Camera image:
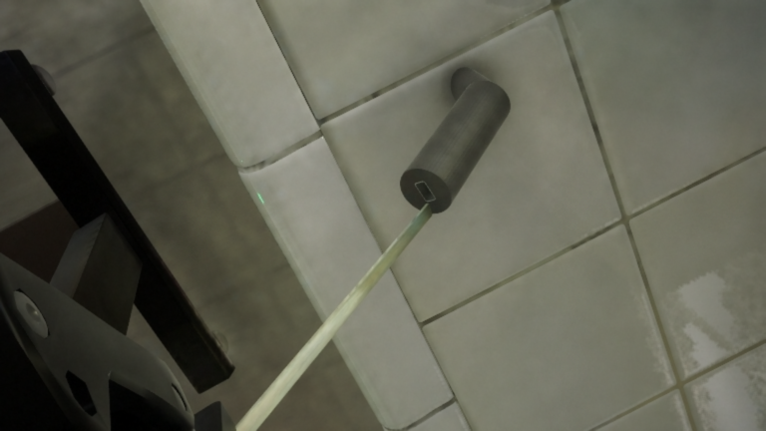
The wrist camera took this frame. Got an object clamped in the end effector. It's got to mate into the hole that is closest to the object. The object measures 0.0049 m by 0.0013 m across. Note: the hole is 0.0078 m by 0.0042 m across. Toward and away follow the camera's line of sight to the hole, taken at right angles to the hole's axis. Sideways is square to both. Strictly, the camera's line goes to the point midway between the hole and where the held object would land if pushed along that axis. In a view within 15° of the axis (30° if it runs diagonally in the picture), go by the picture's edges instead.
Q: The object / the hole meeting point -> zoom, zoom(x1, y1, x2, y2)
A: zoom(360, 160, 490, 290)
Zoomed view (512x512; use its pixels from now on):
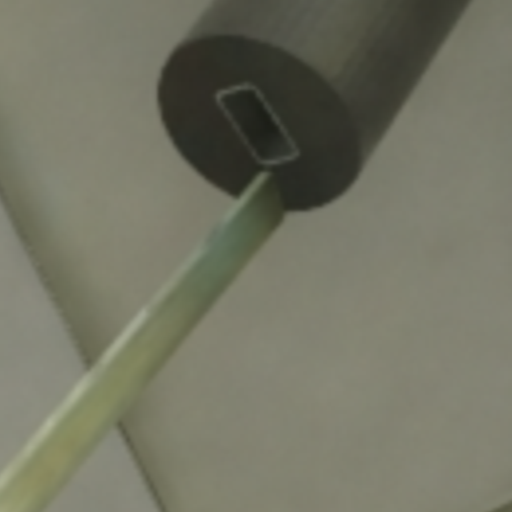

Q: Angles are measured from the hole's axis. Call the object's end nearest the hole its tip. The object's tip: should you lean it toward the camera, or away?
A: toward

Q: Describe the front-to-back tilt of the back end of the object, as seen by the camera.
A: Leaning toward the camera

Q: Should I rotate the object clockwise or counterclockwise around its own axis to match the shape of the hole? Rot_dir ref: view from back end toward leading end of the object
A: Counterclockwise

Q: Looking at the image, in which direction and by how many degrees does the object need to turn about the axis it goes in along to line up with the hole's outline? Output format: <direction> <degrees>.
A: counterclockwise 13.9

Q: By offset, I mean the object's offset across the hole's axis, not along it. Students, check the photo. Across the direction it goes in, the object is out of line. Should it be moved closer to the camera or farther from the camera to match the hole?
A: Closer

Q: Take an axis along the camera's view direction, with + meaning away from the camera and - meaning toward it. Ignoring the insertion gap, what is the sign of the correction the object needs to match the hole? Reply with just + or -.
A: -

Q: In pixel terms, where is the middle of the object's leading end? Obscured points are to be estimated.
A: (273, 195)

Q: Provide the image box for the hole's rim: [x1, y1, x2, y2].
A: [216, 85, 297, 163]

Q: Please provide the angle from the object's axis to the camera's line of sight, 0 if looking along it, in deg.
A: 34.5 degrees

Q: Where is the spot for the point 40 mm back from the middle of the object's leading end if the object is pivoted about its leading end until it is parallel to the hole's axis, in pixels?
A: (72, 493)

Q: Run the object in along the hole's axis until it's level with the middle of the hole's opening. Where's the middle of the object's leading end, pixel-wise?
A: (279, 185)

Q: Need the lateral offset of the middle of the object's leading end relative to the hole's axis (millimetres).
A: 6.8 mm
